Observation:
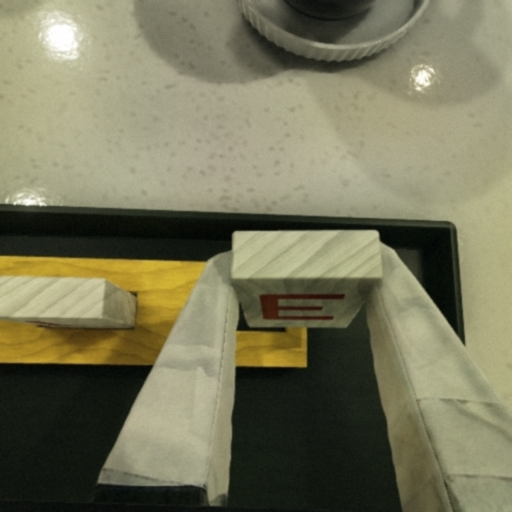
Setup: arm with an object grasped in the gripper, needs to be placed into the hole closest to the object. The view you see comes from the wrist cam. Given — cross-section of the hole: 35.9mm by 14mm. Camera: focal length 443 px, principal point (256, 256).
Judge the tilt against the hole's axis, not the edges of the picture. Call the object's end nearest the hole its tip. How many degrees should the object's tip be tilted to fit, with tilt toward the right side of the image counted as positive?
-7°
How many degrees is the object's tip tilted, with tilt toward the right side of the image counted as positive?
7°
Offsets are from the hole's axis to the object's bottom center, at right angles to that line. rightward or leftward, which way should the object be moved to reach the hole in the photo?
leftward
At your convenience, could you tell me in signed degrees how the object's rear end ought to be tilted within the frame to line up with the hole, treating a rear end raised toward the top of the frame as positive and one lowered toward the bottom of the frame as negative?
-8°
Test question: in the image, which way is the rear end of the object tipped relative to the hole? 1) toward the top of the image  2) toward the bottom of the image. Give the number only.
1
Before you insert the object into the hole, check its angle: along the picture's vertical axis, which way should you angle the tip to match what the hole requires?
Up
